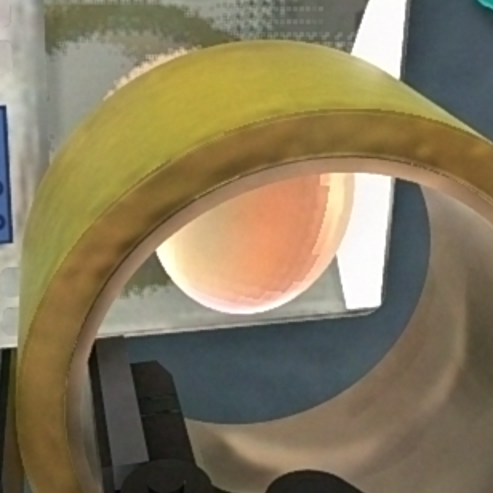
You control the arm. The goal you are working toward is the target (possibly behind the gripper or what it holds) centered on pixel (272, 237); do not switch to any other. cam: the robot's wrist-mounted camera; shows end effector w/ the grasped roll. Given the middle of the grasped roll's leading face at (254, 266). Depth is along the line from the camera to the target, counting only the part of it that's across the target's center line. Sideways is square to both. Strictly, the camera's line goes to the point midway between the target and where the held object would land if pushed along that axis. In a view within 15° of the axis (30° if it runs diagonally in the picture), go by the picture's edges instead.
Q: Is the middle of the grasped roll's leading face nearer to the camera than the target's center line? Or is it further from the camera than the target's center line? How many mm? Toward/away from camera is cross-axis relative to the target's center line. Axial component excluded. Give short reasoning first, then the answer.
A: Leading end at (254, 266), target at (272, 237)
Gap along the axis ≈ 3.7 mm
Pushed straight on, it lands at (250, 259)
Its miss has a component of 8.1 px further from the camera
Scale that way ≈ 3.98 px/mm
Offset = 8.1 / 3.98 = 2.0 mm
Answer: 2.0 mm further
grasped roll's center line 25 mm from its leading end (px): (282, 321)
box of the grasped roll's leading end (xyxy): [20, 38, 474, 462]
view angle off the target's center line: 28°
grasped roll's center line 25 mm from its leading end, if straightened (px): (283, 321)
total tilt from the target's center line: 0°
